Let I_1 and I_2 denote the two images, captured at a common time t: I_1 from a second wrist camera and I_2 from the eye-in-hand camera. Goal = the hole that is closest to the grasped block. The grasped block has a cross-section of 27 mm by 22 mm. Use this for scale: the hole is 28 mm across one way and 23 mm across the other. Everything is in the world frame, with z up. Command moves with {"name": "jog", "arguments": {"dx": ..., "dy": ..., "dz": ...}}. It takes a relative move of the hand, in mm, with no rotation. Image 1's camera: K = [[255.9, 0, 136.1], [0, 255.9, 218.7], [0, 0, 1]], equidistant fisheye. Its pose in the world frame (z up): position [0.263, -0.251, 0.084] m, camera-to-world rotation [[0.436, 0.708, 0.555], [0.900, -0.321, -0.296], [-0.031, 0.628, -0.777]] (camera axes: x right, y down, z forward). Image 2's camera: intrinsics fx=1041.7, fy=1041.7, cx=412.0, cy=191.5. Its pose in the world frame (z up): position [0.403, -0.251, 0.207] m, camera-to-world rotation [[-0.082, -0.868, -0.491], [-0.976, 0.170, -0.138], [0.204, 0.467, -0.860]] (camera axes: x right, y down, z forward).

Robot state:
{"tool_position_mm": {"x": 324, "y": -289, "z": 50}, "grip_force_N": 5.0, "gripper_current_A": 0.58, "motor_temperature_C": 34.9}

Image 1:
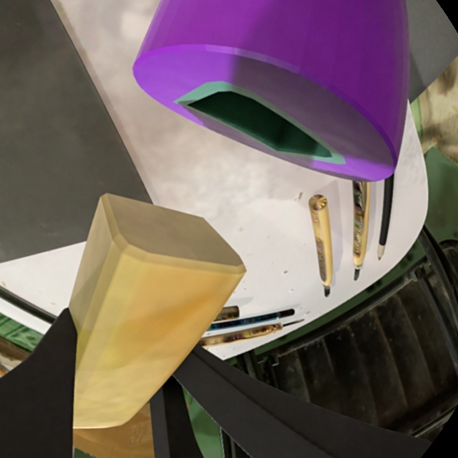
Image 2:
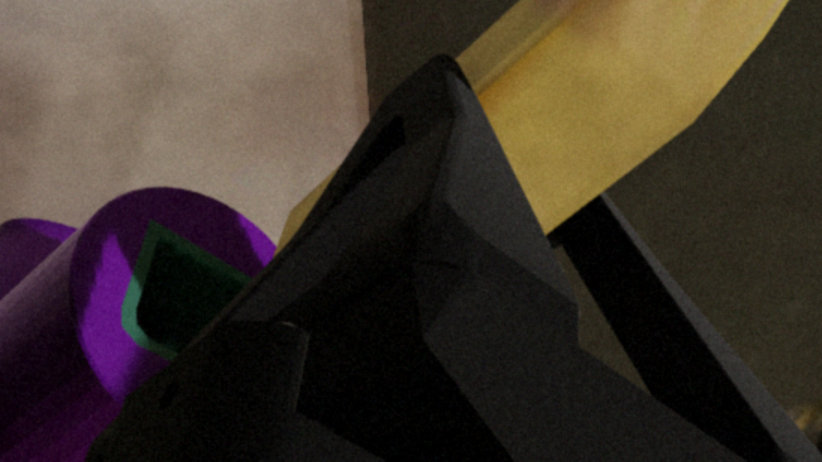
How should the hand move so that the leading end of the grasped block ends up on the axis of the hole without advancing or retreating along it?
{"name": "jog", "arguments": {"dx": 8, "dy": 7, "dz": -2}}
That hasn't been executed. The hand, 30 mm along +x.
{"name": "jog", "arguments": {"dx": 30, "dy": 0, "dz": 0}}
